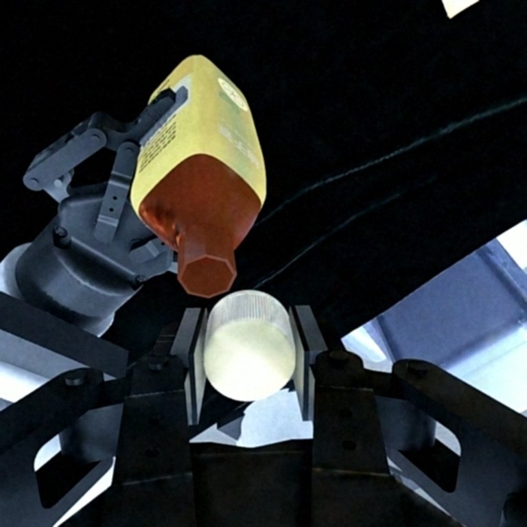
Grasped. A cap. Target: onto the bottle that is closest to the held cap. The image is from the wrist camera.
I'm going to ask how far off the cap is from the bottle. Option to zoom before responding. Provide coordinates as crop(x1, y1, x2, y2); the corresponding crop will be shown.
crop(110, 170, 380, 440)
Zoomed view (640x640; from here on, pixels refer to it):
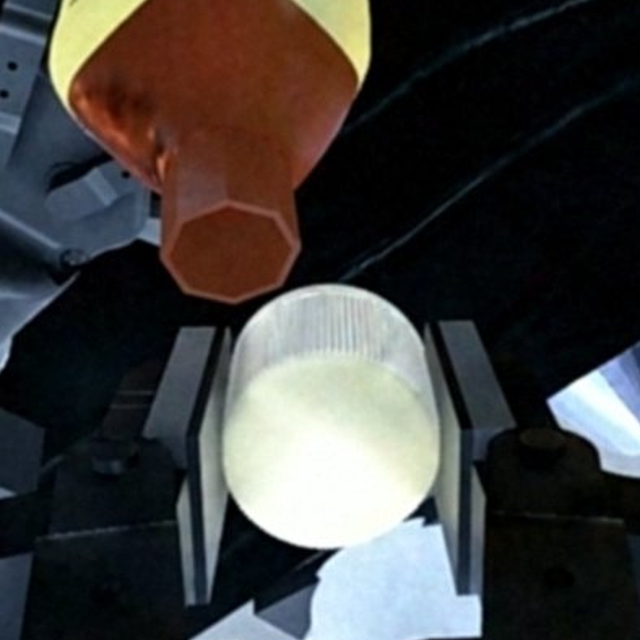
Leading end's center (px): (331, 375)
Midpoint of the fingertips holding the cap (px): (329, 403)
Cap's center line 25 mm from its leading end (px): (332, 454)
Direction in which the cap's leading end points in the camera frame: [-0.04, -0.28, 0.96]
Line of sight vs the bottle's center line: 41.5°
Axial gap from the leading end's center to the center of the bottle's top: 30.0 mm
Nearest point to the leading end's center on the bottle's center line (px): (238, 383)
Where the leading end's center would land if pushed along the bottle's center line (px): (312, 248)

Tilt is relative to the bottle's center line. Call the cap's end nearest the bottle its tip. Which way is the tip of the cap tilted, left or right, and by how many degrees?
Right, 4.4 degrees

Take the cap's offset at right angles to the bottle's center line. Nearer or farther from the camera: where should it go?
nearer

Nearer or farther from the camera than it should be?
farther

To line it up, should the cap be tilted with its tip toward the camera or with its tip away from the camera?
Tilt it 23.9° with its tip toward the camera.

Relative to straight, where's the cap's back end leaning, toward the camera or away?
It's leaning toward the camera.
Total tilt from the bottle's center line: 24.2°
